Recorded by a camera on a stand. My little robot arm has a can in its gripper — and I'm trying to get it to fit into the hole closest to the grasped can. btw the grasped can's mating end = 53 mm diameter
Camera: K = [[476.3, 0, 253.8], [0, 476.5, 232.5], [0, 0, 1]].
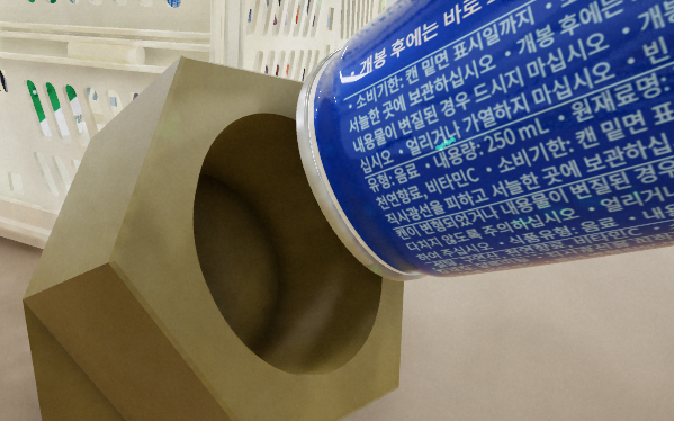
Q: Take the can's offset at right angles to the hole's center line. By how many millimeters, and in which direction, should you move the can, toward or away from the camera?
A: 16 mm toward the camera
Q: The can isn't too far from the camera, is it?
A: Yes, it is.
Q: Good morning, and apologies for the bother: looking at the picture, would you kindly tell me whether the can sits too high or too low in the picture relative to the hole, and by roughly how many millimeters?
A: Too high, by 9 mm
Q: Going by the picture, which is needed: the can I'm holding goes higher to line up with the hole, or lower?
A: lower
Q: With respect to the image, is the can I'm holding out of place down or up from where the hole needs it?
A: up
